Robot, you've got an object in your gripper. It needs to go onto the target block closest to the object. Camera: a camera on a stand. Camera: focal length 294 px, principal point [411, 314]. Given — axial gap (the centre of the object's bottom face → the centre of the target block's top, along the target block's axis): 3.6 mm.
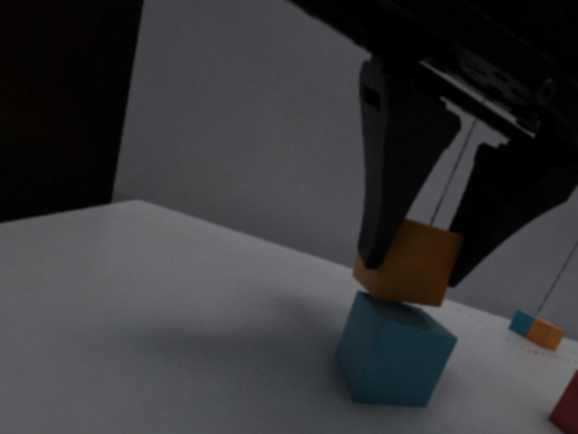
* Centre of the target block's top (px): [406, 312]
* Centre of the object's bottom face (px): [394, 291]
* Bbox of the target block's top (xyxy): [357, 289, 459, 338]
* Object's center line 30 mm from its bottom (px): [408, 239]
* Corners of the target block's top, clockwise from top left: [357, 289], [420, 308], [459, 338], [384, 319]
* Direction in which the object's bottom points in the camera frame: [-0.27, 0.92, 0.28]
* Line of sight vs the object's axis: 77 deg
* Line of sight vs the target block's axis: 78 deg
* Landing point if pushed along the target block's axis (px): [392, 297]

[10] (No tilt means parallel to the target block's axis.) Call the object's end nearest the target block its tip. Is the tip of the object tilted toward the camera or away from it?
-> away

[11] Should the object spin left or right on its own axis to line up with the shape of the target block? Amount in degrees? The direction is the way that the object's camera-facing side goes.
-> Left, 1 deg

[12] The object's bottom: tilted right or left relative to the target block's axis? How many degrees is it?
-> Right, 6 deg

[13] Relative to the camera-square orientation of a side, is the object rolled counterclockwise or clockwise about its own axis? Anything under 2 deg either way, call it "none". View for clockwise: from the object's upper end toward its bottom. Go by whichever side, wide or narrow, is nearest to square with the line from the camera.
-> Counterclockwise

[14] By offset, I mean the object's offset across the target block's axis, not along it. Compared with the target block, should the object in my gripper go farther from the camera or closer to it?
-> It should go closer to the camera.
